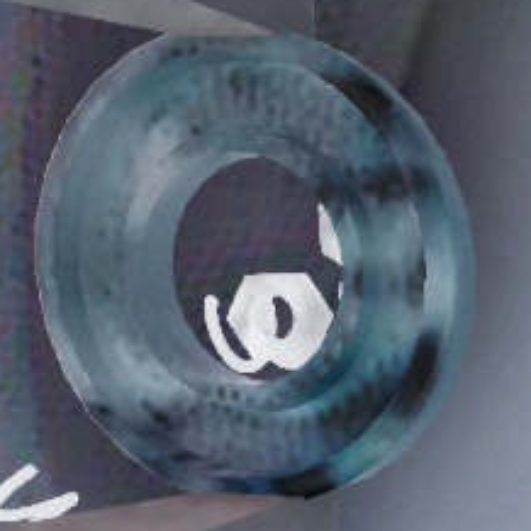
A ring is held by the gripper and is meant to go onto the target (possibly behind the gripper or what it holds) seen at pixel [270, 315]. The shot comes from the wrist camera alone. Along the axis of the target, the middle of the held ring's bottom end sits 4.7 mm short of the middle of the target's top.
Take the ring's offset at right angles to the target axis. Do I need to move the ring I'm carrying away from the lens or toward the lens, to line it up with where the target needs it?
I need to move it away from the lens.
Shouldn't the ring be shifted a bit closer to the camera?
No
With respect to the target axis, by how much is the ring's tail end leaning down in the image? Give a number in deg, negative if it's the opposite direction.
0
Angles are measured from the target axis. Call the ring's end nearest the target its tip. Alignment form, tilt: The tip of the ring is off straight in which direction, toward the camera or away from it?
The tip is off straight by 9° toward the camera.
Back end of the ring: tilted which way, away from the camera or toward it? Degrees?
Away from the camera, 9°
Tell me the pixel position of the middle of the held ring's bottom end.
[269, 270]
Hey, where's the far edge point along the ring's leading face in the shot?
[72, 268]
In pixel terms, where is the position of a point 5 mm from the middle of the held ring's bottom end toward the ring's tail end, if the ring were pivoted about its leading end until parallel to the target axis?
[247, 269]
